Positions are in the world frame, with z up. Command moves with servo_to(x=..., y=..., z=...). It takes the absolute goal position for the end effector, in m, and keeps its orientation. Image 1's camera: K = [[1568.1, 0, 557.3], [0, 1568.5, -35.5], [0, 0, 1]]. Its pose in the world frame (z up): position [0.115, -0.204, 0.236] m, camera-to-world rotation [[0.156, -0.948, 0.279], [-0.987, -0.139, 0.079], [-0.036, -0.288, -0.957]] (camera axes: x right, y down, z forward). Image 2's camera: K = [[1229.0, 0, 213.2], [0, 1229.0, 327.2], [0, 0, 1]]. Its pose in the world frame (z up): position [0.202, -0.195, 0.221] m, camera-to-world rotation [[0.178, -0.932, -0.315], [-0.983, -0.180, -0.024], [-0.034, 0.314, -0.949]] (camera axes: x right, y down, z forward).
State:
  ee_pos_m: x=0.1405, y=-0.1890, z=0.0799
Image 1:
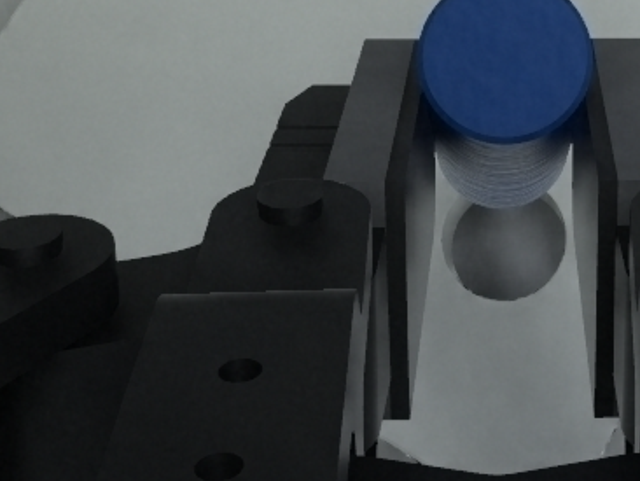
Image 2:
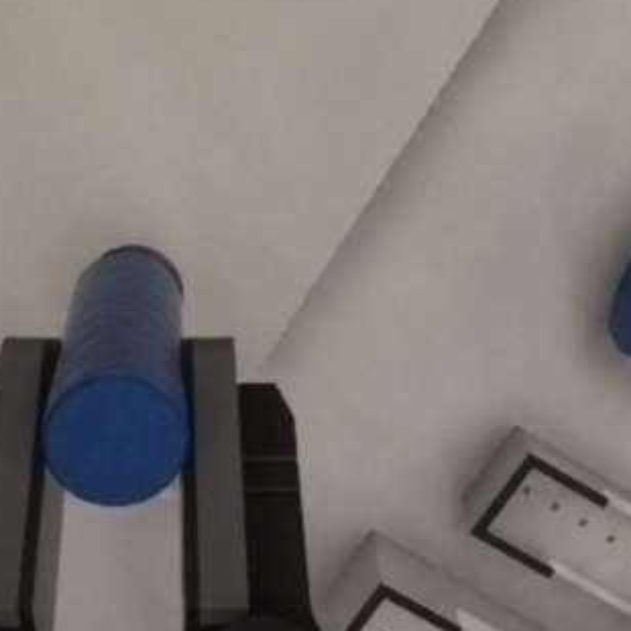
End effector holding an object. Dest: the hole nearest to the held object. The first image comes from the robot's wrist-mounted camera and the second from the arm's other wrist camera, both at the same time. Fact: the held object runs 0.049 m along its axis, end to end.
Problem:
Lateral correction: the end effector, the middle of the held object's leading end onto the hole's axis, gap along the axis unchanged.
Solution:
servo_to(x=0.1327, y=-0.1884, z=0.0799)
